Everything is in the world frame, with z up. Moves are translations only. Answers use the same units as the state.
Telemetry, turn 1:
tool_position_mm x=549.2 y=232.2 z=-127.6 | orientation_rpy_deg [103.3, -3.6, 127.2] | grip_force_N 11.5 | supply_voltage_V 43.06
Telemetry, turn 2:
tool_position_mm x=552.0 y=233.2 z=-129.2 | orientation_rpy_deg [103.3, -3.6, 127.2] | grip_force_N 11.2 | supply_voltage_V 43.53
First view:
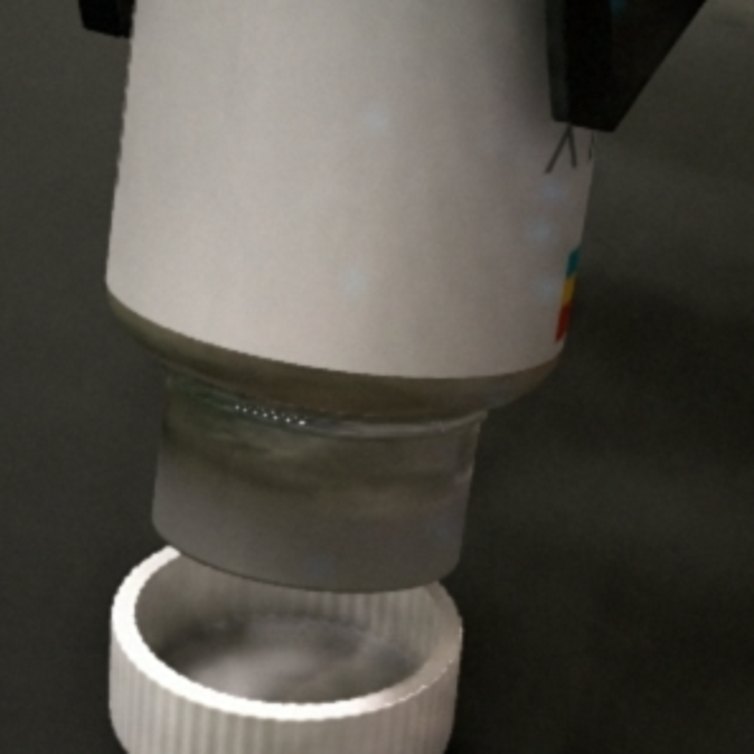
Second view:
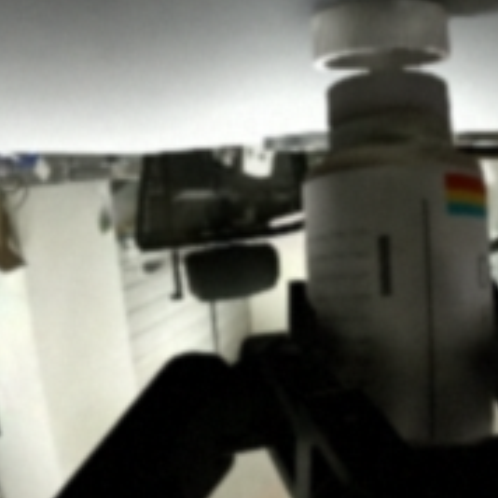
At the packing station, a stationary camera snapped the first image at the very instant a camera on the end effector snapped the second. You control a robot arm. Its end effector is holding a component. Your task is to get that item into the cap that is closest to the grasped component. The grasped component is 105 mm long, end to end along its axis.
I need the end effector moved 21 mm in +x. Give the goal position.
x=573.0 y=233.2 z=-129.2
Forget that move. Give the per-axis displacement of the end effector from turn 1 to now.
x=2.8 y=1.0 z=-1.6
